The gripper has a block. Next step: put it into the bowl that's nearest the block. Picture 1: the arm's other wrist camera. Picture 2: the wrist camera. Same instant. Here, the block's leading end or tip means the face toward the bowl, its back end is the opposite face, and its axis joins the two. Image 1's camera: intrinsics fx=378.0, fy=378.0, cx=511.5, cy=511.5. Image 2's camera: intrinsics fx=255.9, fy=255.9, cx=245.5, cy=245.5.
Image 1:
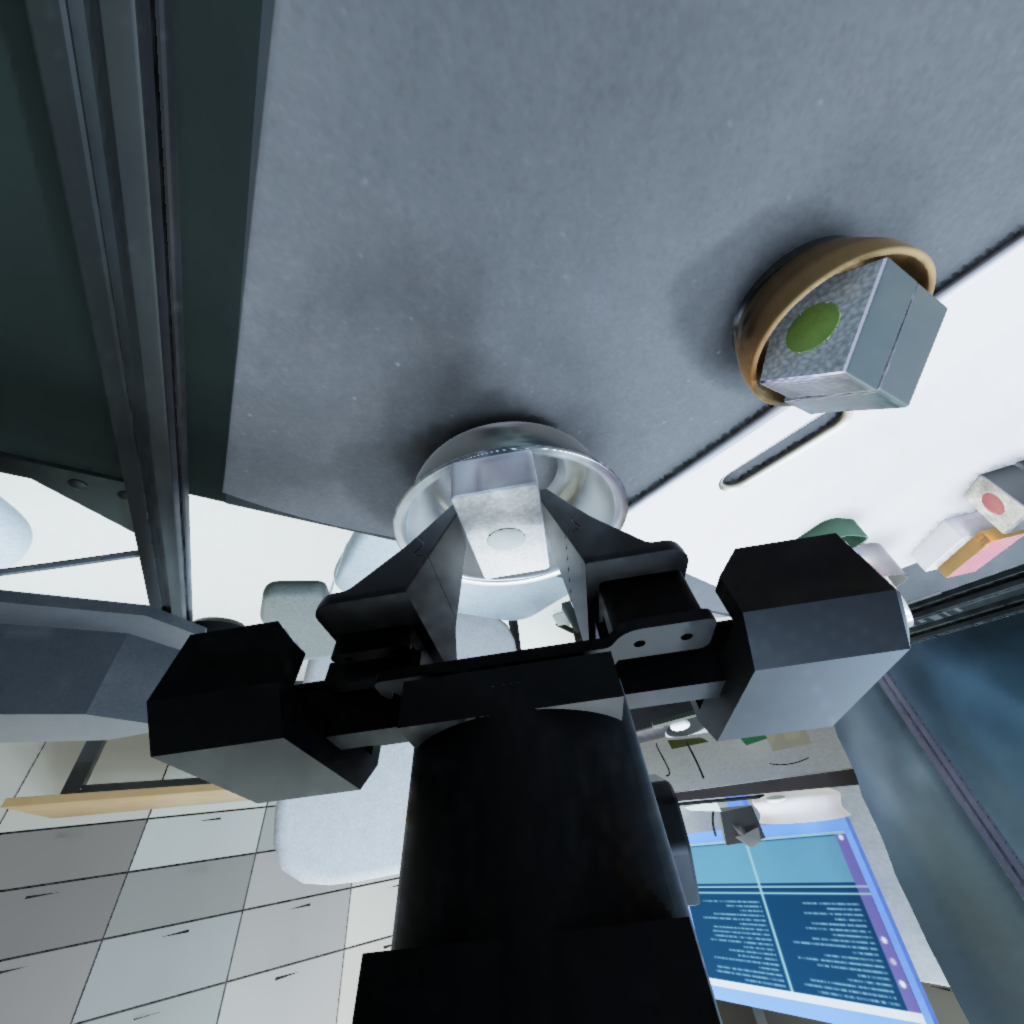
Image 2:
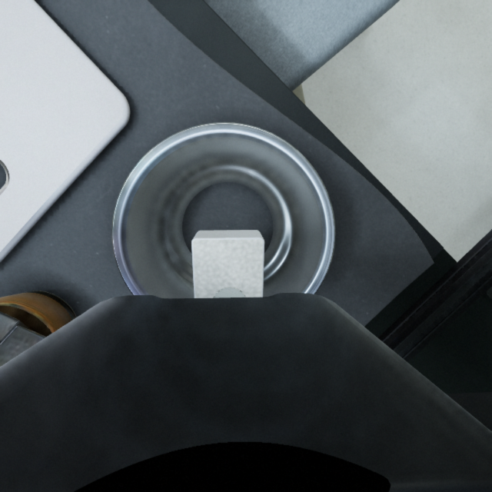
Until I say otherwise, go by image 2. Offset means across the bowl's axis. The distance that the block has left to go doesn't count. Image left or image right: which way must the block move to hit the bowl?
Image left
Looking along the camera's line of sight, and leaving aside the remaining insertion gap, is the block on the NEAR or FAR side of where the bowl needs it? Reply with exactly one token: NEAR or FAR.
FAR
